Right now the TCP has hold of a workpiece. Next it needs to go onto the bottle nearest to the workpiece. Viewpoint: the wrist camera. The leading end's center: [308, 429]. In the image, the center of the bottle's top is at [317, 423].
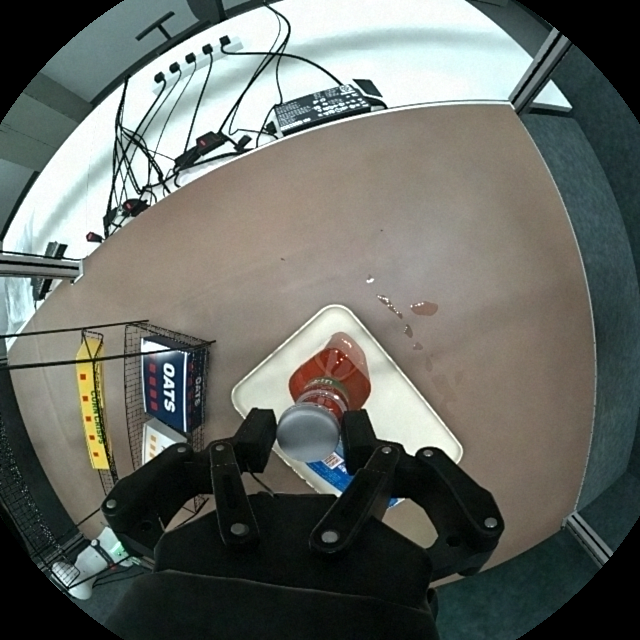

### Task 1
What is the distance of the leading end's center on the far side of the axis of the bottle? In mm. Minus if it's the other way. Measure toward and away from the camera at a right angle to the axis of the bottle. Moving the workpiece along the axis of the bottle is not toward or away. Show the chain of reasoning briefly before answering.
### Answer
Leading end at [308, 429], bottle at [317, 423]
Gap along the axis ≈ 15.2 mm
Pushed straight on, it lands at [312, 420]
Its miss has a component of 1.1 px nearer to the camera
Scale that way ≈ 1.25 px/mm
Offset = 1.1 / 1.25 = 0.9 mm
Answer: -0.9

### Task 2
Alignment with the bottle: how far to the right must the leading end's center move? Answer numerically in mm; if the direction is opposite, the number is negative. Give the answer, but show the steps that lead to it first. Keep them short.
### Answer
Leading end at [308, 429], bottle at [317, 423]
Gap along the axis ≈ 15.2 mm
Pushed straight on, it lands at [312, 420]
Its miss has a component of 5.8 px to the left
Scale that way ≈ 1.43 px/mm
Offset = 5.8 / 1.43 = 4.1 mm
Answer: 4.1

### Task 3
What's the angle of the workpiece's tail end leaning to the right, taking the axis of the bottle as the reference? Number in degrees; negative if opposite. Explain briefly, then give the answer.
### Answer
Leading end at [308, 429]
10 mm back along its center line: [307, 437]
If it were straight, that would be at [305, 436]
The difference has a component of 2.0 px to the right
At about 1.64 px/mm, that's 2.0 / 1.64 = 1.2 mm
Its tail end leans asin(1.2 / 10) = 7° that way, so its leading end points to the left
Answer: 7

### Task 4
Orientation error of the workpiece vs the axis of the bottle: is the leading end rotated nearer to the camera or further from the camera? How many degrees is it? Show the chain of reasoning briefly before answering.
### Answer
If it were straight, the workpiece would be seen about 29° from end-on
It's seen about 30° from end-on
Its tail end leans 30 - 29 = 1° further from the camera, so its leading end points nearer to the camera
Answer: 1 degree nearer
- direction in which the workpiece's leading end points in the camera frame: [0.02, -0.10, 1.00]
